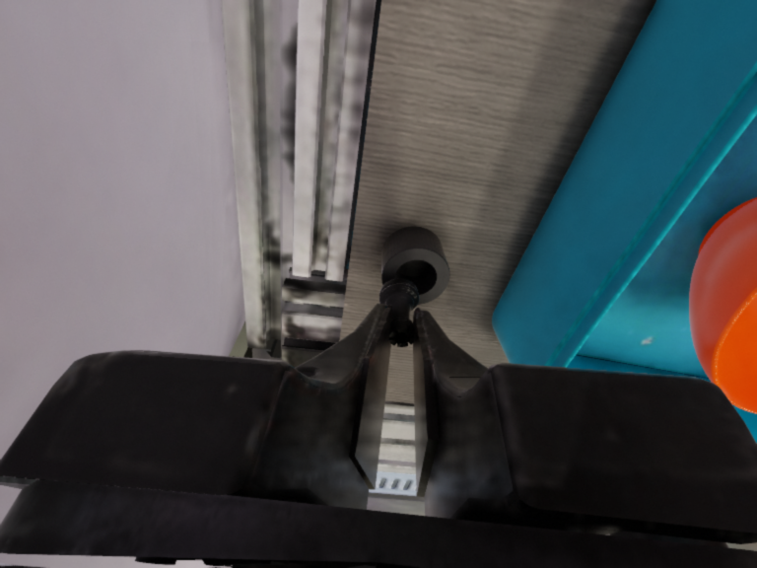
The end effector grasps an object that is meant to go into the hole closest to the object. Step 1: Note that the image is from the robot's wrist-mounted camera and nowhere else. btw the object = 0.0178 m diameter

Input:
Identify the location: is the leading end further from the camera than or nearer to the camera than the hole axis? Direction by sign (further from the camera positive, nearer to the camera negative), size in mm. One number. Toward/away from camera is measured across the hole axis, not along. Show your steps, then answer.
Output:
Leading end at (398, 292), hole at (415, 278)
Gap along the axis ≈ 4.0 mm
Pushed straight in, it lands at (398, 287)
Its miss has a component of 7.1 px further from the camera
Scale that way ≈ 1.8 px/mm
Offset = 7.1 / 1.8 = 3.9 mm
Answer: 3.9

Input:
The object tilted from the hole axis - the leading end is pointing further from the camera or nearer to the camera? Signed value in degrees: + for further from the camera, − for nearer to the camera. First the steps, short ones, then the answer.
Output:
Leading end at (398, 292)
20 mm back along its center line: (401, 324)
If it were straight, that would be at (400, 321)
The difference has a component of 4.0 px further from the camera
At about 1.87 px/mm, that's 4.0 / 1.87 = 2.1 mm
Its tail end leans asin(2.1 / 20) = 6° that way, so its leading end points nearer to the camera
Answer: -6

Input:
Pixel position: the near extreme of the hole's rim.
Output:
(413, 260)

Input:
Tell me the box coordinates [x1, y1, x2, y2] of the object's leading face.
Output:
[379, 277, 417, 306]

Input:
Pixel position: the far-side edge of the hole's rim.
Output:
(417, 295)

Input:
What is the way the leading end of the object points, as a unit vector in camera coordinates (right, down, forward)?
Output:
[-0.01, -0.64, 0.76]

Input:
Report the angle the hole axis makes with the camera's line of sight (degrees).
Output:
34°

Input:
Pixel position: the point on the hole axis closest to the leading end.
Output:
(416, 283)
